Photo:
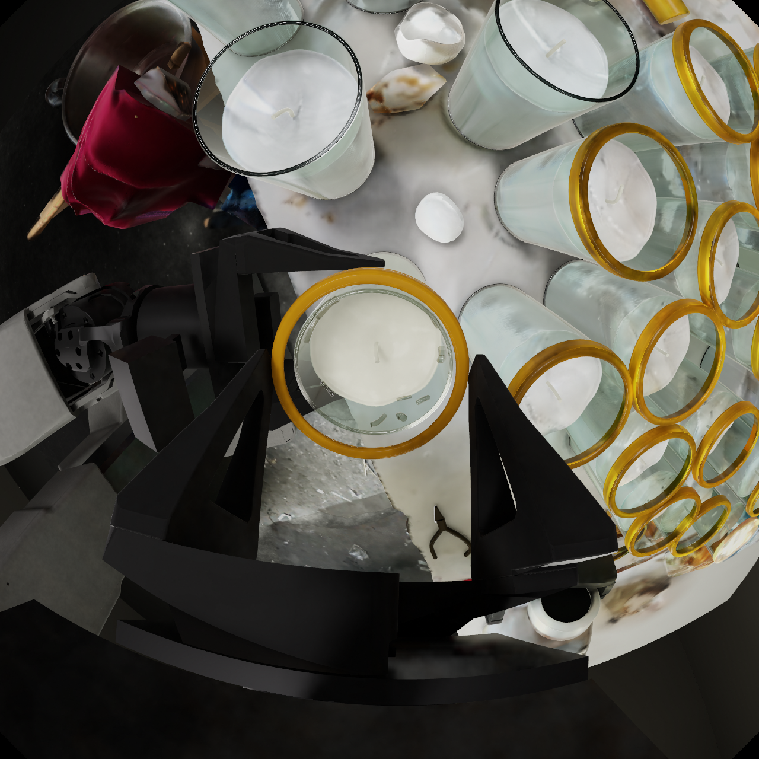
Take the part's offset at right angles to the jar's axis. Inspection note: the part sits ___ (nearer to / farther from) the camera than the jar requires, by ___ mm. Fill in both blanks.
Nearer to, 7 mm

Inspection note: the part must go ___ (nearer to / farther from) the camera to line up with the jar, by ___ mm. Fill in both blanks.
Farther from, 7 mm

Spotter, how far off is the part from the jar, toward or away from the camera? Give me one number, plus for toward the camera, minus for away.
+7 mm

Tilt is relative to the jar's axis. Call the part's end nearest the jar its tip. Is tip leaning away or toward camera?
away

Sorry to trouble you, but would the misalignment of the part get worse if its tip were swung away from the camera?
Yes

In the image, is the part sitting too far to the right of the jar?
No

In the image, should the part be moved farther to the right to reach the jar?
Yes
